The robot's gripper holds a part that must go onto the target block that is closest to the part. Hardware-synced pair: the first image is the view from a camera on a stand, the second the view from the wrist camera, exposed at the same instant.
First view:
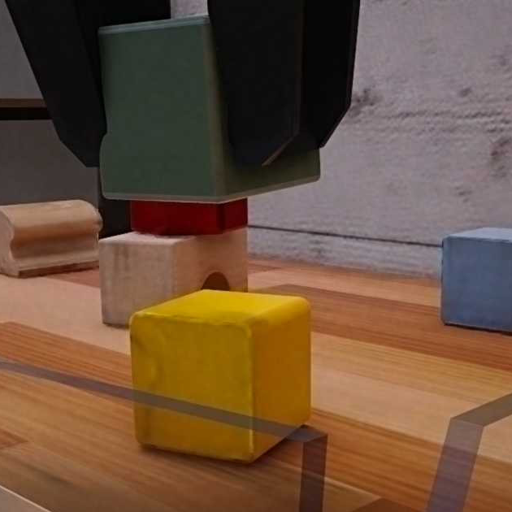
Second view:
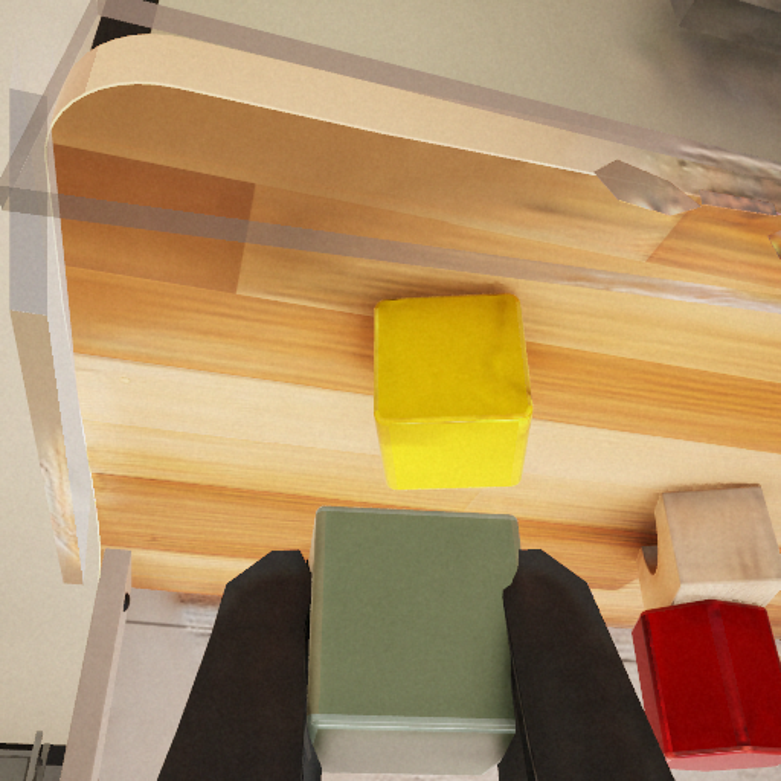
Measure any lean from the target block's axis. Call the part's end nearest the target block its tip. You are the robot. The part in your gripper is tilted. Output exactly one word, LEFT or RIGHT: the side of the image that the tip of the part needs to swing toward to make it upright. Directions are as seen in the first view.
LEFT
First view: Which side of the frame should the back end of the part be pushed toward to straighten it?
Right
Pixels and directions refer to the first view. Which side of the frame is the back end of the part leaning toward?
Left
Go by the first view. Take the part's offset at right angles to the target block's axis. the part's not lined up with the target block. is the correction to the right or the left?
to the right
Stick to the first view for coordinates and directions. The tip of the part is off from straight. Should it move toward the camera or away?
toward
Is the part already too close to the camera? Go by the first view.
Yes
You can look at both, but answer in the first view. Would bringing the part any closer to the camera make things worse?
Yes
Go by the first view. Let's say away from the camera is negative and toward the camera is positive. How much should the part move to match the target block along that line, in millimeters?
-21 mm
